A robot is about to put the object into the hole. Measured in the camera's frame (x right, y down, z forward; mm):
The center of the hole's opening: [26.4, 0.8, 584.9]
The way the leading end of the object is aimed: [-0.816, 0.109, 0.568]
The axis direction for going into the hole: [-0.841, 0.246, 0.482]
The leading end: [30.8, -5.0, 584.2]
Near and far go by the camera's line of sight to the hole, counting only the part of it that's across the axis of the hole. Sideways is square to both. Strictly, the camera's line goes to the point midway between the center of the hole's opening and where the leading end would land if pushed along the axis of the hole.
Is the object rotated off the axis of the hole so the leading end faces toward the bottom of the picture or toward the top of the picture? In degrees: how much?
up, 7 deg

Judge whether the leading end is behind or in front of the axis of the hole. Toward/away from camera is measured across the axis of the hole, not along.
behind

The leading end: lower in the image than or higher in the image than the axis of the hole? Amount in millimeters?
higher, 4.3 mm

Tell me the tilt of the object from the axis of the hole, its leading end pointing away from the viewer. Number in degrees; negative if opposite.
6
